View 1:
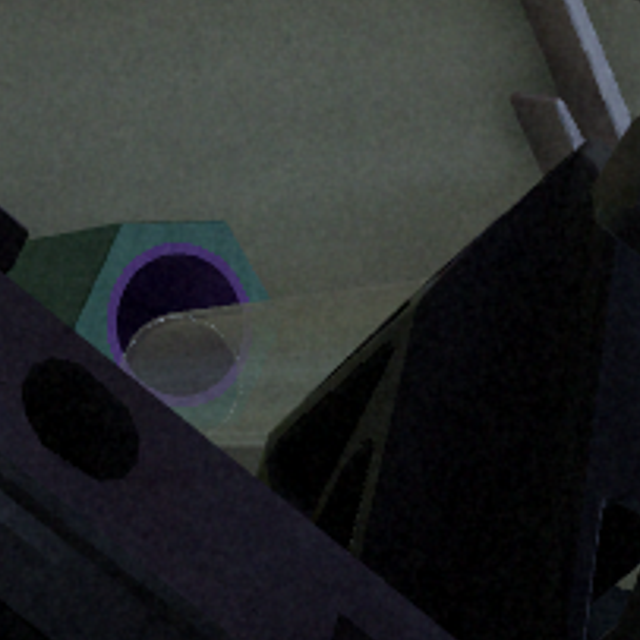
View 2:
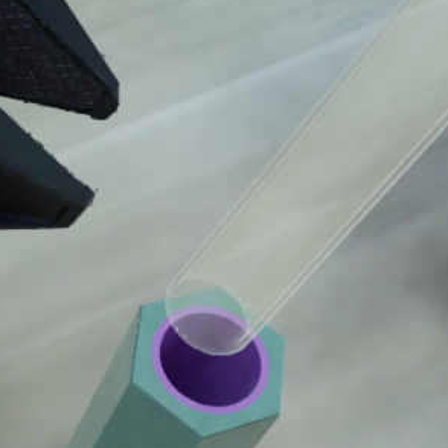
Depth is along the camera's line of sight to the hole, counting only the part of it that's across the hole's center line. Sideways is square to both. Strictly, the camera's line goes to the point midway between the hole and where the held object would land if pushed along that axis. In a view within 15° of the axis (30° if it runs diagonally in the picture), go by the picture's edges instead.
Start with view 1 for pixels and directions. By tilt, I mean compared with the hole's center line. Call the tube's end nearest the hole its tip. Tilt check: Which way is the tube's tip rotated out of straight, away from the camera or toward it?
The tip is rotated 10.6° away from the camera.
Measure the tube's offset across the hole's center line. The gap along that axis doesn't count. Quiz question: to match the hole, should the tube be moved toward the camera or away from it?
Away from it
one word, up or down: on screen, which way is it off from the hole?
down
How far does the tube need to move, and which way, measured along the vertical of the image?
6.1 mm toward the top
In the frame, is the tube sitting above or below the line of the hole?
Below
